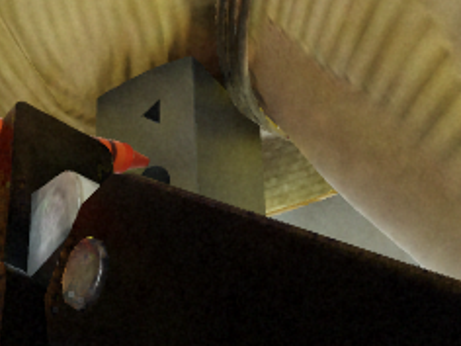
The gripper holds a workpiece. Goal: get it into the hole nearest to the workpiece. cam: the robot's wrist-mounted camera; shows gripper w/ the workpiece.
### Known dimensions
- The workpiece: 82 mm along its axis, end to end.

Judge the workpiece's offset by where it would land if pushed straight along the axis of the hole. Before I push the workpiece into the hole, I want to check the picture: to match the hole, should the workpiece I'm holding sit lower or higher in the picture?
lower
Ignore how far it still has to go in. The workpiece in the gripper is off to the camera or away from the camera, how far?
To the camera, 2.5 mm.
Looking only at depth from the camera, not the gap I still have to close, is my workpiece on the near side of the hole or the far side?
It's on the near side.
